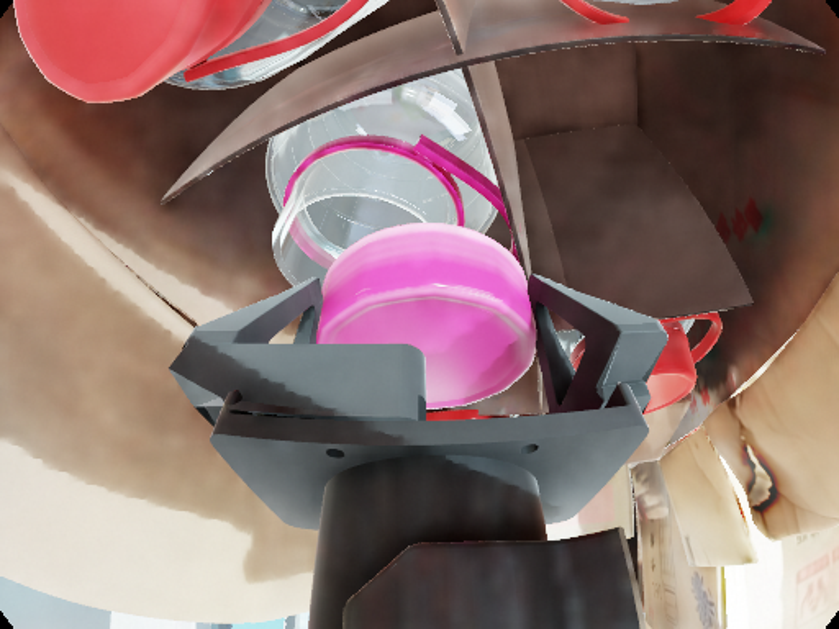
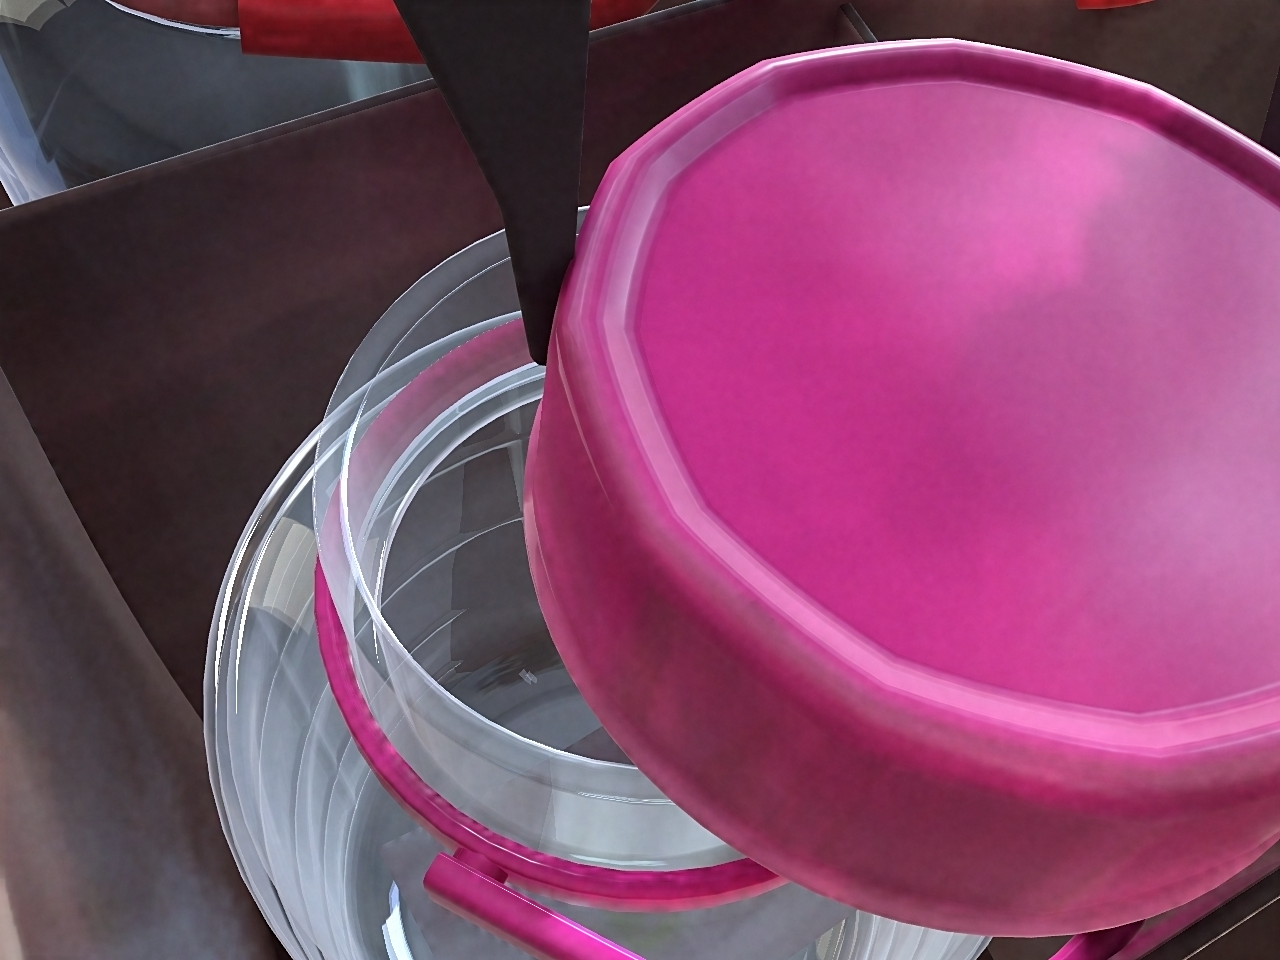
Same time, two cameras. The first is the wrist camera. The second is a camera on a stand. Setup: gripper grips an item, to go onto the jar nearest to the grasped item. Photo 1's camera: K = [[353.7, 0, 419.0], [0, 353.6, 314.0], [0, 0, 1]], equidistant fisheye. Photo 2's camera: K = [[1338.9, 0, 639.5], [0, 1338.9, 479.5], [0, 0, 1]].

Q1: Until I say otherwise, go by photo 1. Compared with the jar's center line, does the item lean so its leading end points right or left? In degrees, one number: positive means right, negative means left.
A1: -3.7

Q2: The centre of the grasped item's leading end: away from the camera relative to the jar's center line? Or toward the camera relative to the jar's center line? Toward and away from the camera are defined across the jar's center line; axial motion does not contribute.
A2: Away

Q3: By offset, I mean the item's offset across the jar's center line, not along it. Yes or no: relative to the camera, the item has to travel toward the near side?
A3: Yes
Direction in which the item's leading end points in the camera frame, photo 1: [-0.01, -0.77, 0.64]
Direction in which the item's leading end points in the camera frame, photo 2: [-0.12, 0.56, 0.82]
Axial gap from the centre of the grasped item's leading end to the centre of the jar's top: 11.3 mm
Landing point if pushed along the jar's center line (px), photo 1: (426, 289)
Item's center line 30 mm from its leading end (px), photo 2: (1017, 375)
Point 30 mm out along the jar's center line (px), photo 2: (673, 341)
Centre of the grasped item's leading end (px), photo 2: (938, 517)
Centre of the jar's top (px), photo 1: (360, 265)
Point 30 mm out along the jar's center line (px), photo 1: (349, 312)

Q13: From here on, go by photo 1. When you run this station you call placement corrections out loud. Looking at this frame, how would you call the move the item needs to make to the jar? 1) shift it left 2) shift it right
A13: 1

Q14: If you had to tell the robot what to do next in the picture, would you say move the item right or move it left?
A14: I'd say move it left.
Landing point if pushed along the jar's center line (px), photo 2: (919, 555)
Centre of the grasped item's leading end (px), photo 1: (425, 306)
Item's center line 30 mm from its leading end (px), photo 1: (426, 353)
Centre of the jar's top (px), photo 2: (659, 462)

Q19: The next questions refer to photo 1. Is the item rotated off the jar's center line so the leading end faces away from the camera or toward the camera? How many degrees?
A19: Away, 5.5°

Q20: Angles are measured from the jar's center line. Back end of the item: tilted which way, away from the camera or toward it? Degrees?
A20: Toward the camera, 5.5°

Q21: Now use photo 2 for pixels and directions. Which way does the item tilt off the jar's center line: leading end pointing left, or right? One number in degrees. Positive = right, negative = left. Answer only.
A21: -2.3
